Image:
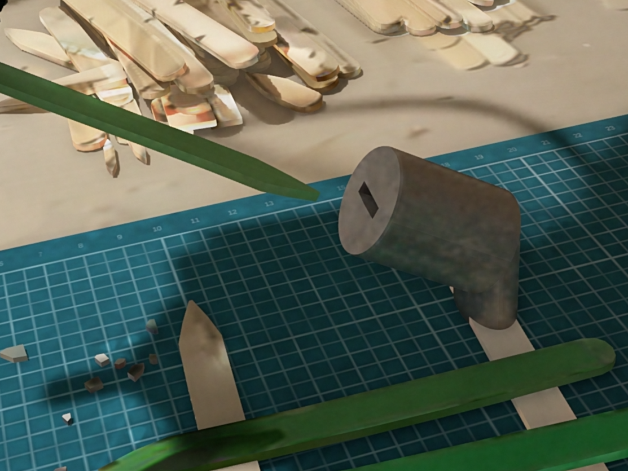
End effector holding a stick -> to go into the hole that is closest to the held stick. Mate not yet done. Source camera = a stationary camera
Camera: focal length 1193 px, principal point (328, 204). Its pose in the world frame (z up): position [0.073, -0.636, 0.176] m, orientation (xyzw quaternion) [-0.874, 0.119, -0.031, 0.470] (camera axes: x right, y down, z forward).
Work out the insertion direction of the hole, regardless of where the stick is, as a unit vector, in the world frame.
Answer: [0.85, 0.00, -0.53]
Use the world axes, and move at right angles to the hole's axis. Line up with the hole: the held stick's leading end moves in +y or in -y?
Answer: -y
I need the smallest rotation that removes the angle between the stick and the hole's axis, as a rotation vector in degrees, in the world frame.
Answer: [1, -1, 1]
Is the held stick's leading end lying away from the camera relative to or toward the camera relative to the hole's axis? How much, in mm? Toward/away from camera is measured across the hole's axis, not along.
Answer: Away, 8.0 mm
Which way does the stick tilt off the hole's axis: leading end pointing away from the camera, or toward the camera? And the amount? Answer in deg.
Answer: Toward, 1 degree
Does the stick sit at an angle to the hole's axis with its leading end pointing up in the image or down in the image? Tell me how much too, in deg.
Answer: Down, 2 degrees
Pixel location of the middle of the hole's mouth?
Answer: (368, 199)
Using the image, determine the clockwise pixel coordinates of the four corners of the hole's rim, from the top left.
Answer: (364, 180), (378, 208), (372, 219), (357, 191)
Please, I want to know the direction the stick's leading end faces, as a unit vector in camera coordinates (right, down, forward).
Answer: [0.85, 0.31, 0.42]
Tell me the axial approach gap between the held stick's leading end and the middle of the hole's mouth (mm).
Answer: 7.5 mm
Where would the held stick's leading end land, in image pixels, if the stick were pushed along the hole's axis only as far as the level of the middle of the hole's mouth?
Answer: (347, 206)
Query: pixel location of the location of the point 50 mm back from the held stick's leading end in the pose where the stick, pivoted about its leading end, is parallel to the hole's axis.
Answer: (97, 122)
